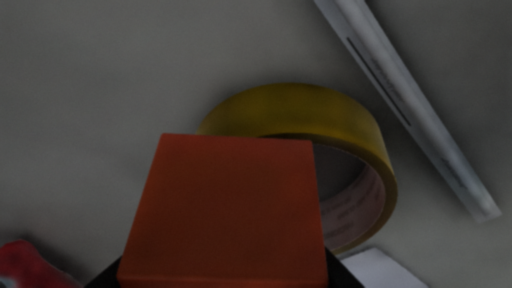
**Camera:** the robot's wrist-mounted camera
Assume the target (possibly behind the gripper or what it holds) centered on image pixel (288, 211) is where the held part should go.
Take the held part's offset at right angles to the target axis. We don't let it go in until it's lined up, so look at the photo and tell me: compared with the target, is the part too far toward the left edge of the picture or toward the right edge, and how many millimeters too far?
Toward the left edge, 20.6 mm
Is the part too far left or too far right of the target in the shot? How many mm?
Left, 20.6 mm
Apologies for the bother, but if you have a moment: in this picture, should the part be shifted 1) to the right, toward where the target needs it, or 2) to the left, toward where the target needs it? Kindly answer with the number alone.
1
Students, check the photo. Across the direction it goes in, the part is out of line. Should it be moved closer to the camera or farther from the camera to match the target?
Farther
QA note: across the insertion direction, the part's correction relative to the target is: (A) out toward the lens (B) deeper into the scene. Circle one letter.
B
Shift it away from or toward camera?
Away
